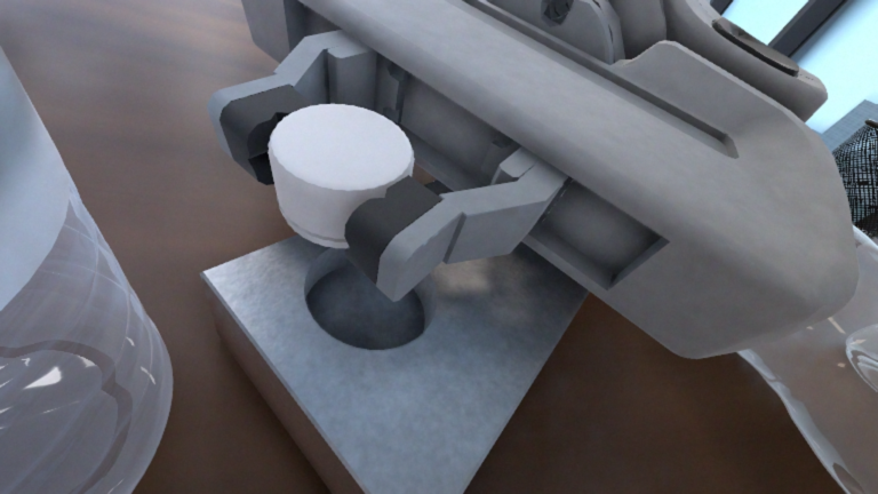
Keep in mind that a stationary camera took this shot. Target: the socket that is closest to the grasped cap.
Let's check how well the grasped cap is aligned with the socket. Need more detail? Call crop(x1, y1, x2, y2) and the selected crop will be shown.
crop(190, 60, 570, 440)
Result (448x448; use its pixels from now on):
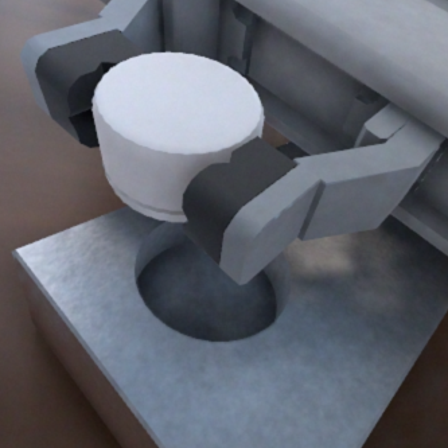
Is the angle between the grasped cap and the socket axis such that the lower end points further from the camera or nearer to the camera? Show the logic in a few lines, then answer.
If it were straight, the grasped cap would be seen about 50° from end-on
It's seen about 43° from end-on
Its top leans 50 - 43 = 7° nearer to the camera, so its lower end points further from the camera
Answer: Further
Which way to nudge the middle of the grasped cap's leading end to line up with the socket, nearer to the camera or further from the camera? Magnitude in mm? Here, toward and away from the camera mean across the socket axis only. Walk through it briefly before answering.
Lower end at [183, 165], socket at [218, 268]
Gap along the axis ≈ 9.3 mm
Pushed straight in, it lands at [178, 195]
Its miss has a component of 62.6 px further from the camera
Scale that way ≈ 3.36 px/mm
Offset = 62.6 / 3.36 = 18.6 mm
Answer: 18.6 mm nearer
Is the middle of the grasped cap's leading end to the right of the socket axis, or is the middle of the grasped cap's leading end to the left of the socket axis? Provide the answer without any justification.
Left
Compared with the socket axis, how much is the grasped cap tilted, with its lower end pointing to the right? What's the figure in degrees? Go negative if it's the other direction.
6
